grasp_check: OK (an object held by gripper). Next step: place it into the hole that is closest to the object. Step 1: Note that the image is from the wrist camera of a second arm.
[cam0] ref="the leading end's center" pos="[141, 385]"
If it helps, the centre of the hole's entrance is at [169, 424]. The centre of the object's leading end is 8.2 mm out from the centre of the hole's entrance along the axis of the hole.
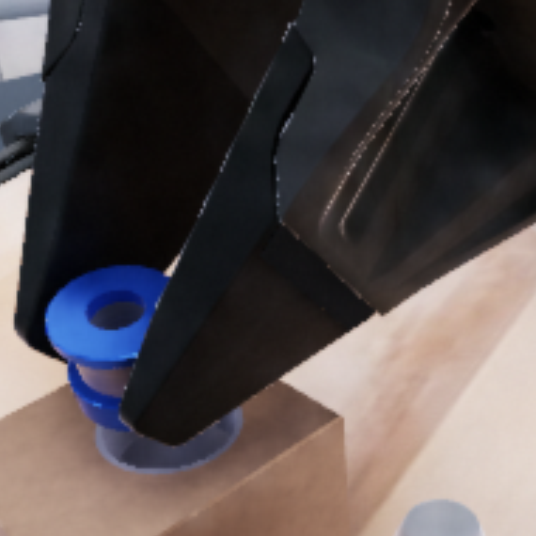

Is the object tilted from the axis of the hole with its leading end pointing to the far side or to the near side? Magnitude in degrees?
far side, 8 degrees
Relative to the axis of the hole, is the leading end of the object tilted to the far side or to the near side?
far side
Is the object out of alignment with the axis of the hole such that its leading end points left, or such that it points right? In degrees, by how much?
right, 2 degrees
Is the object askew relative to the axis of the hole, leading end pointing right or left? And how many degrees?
right, 2 degrees
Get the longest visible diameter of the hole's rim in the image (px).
136 px
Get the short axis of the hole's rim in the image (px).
83 px
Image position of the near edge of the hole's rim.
[181, 466]
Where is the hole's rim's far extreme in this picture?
[158, 386]
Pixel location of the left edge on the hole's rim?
[101, 439]
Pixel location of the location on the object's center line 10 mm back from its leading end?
[123, 333]
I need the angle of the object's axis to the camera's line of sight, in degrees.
49 degrees
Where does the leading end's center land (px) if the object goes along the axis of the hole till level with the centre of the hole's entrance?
[153, 427]
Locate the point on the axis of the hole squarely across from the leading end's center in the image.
[157, 382]
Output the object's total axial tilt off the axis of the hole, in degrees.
8 degrees
